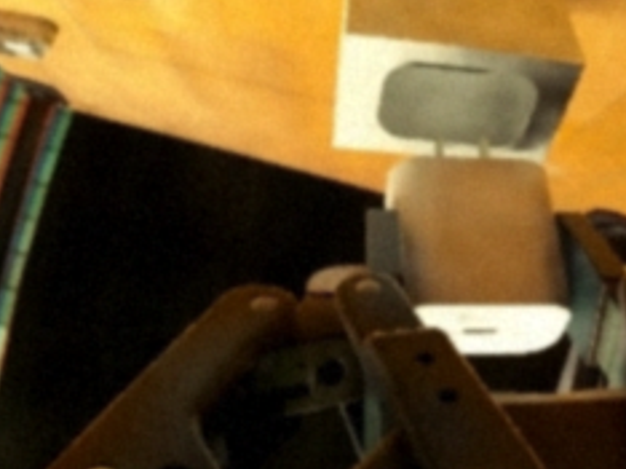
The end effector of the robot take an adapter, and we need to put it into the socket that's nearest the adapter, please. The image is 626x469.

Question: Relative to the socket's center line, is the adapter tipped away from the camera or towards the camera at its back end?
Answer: away
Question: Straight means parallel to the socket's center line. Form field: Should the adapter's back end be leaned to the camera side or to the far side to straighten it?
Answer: The back end should be leaned 5.2° to the camera side.
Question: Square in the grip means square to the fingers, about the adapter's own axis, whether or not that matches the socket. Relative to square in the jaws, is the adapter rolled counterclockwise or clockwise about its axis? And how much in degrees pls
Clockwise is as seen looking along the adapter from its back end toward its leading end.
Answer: clockwise, 1.2 deg
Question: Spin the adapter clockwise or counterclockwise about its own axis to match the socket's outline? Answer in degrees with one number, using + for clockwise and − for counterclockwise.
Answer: +4.2
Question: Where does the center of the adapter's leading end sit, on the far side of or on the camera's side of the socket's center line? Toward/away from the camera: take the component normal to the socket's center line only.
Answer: far side
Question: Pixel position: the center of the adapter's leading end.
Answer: (460,141)
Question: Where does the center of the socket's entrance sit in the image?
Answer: (457,107)
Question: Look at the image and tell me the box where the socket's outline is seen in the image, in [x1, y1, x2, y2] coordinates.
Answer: [377, 62, 537, 147]
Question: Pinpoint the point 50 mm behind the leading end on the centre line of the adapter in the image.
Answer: (477,302)
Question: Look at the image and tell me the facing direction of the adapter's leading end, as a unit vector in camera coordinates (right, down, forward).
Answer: [-0.02, -0.85, 0.52]
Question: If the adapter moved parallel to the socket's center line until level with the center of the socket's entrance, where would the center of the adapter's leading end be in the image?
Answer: (459,131)
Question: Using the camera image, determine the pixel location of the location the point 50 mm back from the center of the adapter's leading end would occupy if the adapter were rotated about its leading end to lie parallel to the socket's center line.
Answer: (476,293)
